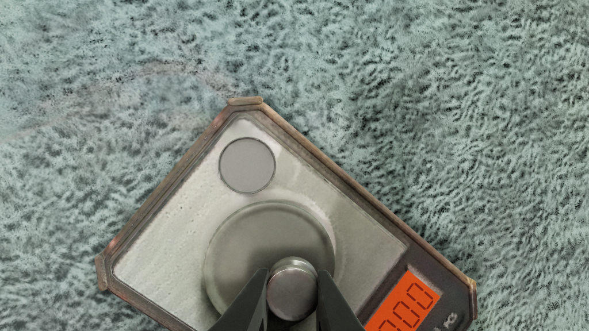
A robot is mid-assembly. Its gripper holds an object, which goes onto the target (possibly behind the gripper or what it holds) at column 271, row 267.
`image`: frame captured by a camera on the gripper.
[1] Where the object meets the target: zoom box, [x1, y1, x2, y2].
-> [130, 71, 390, 331]
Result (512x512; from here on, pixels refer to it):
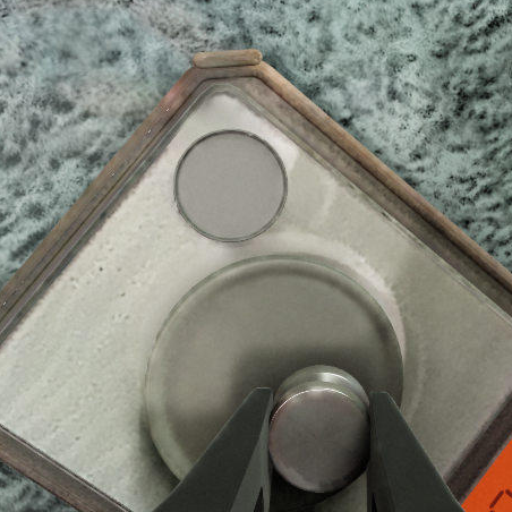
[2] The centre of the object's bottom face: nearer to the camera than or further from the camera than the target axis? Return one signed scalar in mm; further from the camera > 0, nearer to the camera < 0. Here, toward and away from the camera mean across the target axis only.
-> 6
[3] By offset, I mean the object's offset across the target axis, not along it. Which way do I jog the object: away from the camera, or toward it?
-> toward
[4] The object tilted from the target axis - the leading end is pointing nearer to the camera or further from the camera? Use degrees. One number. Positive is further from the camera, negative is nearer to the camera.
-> 5
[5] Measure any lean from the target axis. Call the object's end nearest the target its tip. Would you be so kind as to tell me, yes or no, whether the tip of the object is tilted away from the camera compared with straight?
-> Yes
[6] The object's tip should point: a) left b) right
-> a
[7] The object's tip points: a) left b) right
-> b
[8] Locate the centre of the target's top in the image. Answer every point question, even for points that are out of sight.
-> [278, 387]
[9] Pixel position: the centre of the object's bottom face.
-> [321, 412]
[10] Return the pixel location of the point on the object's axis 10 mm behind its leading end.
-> [319, 438]
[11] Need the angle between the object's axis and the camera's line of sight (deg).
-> 22
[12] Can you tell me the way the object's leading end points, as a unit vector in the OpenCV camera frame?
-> [0.02, -0.05, 1.00]
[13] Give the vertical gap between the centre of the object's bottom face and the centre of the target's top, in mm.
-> 4
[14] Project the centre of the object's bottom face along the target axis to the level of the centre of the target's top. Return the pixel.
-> [317, 404]
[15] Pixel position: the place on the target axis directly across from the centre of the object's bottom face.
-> [281, 394]
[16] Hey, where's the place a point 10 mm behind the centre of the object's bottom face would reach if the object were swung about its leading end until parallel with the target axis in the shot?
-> [332, 438]
